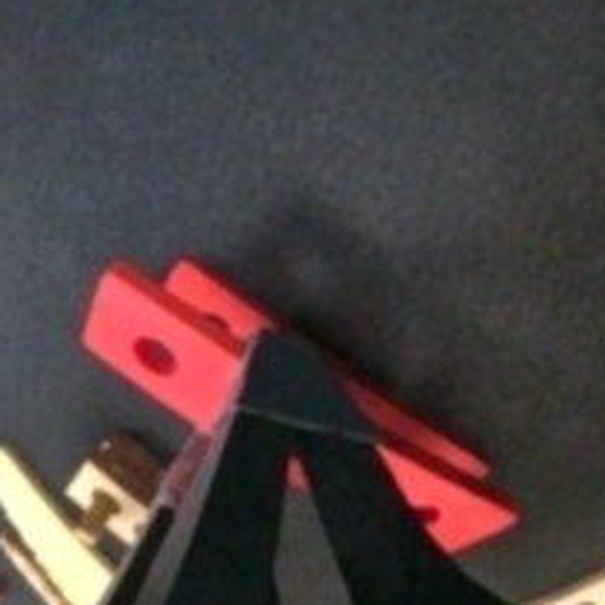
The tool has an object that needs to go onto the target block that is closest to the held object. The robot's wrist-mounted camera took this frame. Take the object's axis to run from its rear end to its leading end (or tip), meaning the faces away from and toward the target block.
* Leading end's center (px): (303, 425)
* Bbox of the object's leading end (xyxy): [93, 249, 523, 540]
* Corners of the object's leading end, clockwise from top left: (121, 249), (523, 499), (442, 540), (93, 329)
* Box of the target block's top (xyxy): [140, 255, 493, 521]
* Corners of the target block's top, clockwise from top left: (180, 255), (493, 468), (427, 521), (140, 328)
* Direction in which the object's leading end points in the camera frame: [0.34, -0.43, 0.83]
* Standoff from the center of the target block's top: 27.0 mm
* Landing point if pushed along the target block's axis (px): (328, 367)
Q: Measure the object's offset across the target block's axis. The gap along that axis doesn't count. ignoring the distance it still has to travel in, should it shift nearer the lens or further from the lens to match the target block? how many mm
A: further from the lens, 13.9 mm
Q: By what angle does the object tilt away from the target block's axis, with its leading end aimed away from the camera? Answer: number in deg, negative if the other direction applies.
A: -13
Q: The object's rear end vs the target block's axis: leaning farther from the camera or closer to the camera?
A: Farther
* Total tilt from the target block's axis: 13°
